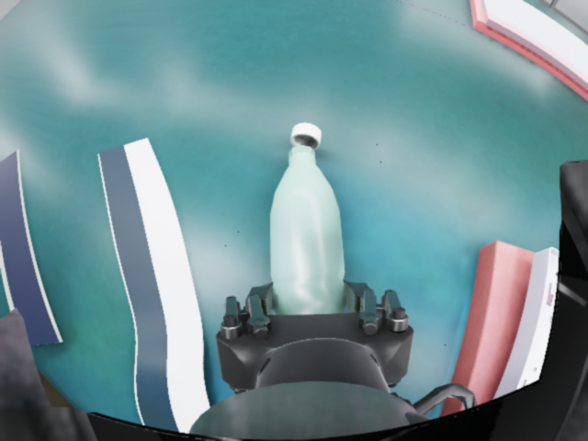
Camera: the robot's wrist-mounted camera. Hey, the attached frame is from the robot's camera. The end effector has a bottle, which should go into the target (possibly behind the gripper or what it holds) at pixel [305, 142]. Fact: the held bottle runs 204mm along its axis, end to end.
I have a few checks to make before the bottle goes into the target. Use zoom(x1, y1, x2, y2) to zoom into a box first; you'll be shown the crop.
zoom(220, 70, 380, 230)
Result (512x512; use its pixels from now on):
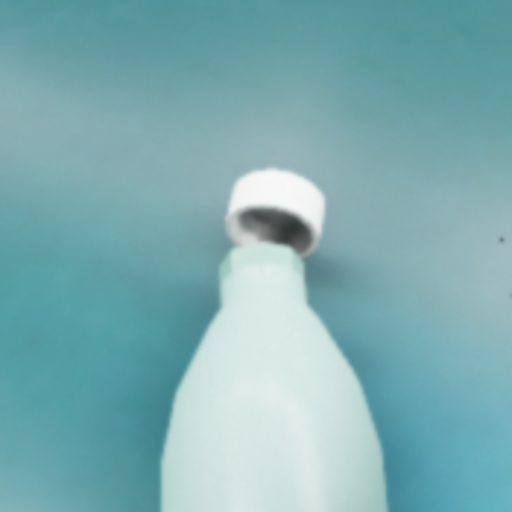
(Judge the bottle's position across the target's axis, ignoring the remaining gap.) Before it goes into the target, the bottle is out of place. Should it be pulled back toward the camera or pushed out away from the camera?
Pushed out
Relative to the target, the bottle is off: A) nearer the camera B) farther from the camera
A
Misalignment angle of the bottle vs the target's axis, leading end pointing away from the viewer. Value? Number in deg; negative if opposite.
1.8
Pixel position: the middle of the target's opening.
(272,233)
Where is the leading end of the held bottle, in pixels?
(261,265)
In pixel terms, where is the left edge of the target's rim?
(231,225)
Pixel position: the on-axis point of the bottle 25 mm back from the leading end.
(265,337)
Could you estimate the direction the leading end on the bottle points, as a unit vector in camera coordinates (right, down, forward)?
[-0.03, -0.94, 0.34]
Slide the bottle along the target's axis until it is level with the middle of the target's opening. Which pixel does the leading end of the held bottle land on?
(271,218)
